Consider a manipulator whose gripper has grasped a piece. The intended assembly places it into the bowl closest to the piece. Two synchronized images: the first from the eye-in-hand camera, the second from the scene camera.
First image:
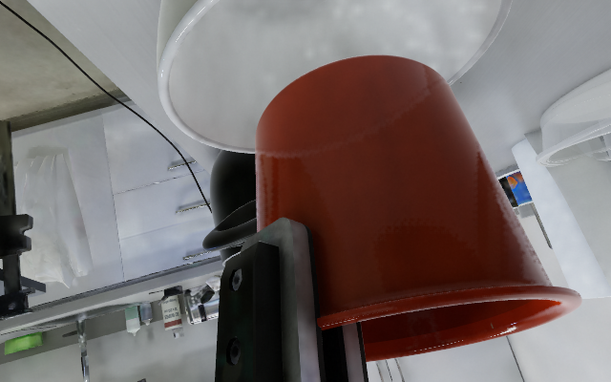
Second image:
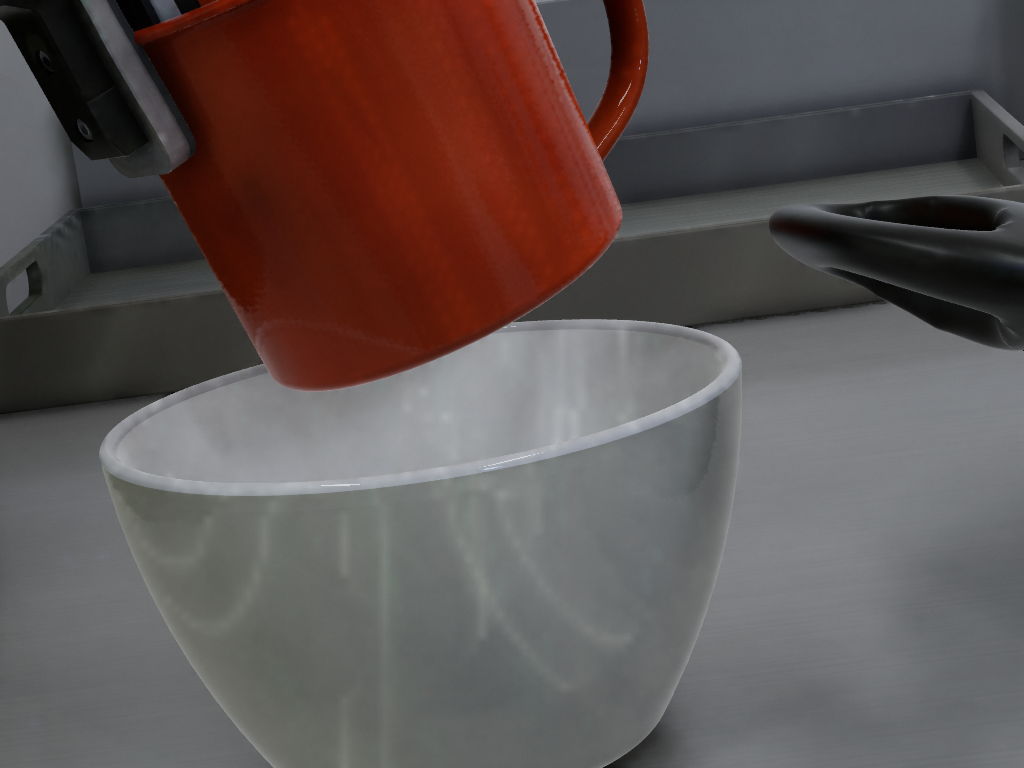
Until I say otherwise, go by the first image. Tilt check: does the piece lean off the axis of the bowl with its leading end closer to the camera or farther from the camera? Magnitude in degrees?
18° farther
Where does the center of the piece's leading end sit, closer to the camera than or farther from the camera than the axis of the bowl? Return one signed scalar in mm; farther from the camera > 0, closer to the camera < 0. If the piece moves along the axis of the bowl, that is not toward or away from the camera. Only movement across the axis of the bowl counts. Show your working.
The first image: leading end at (352, 132), bowl at (336, 83)
The second image: leading end at (450, 299), bowl at (419, 394)
Let g be the gap along the axis, d the offset away from the first image's camera, and s the offset to the right in the first image
s ≈ 0.2 mm
In the first image it looks 20.5 mm out along the axis: 0.88 g + 0.48 d = 20.5
In the second image it looks 9.1 mm across the axis (right is positive): 1.0 d - 0.09 s = 9.1
Solving: g = 18.3 mm, d = 9.1 mm
=> +9.1
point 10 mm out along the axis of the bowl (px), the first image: (343, 105)
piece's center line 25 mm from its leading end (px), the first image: (365, 184)
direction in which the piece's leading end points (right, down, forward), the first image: [-0.12, -0.85, 0.52]
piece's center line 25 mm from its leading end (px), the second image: (397, 190)
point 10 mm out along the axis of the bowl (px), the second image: (412, 346)
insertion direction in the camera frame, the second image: [0.14, 0.97, 0.22]
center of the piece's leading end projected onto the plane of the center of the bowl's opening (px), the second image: (463, 386)
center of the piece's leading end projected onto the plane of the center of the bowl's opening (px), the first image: (339, 93)
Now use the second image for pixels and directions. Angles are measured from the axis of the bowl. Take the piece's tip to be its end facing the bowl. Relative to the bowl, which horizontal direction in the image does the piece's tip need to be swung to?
Left
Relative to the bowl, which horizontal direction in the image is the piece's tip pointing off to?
Right
